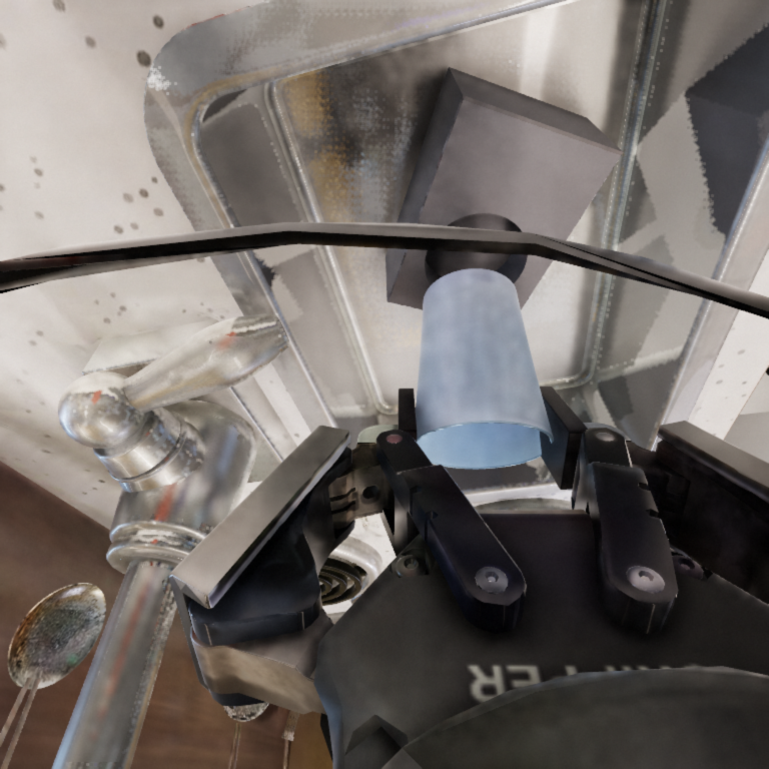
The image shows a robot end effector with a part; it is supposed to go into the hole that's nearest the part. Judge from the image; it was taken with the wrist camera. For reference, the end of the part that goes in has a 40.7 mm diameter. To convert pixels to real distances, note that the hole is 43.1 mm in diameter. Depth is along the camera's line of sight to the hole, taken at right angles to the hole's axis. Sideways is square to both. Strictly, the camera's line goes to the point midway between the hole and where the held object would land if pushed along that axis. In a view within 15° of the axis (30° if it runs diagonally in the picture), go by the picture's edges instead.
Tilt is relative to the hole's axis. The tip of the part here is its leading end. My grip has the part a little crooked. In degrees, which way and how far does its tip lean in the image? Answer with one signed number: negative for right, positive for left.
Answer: -8°
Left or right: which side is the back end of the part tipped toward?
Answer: Left
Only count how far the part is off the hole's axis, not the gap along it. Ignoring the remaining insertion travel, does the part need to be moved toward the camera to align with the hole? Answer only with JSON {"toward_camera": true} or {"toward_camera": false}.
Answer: {"toward_camera": true}
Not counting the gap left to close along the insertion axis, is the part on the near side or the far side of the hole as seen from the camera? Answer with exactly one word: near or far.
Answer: far
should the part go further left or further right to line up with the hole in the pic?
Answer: further right
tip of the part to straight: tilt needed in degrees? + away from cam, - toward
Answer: +13°
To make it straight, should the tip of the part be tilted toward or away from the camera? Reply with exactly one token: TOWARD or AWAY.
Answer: AWAY
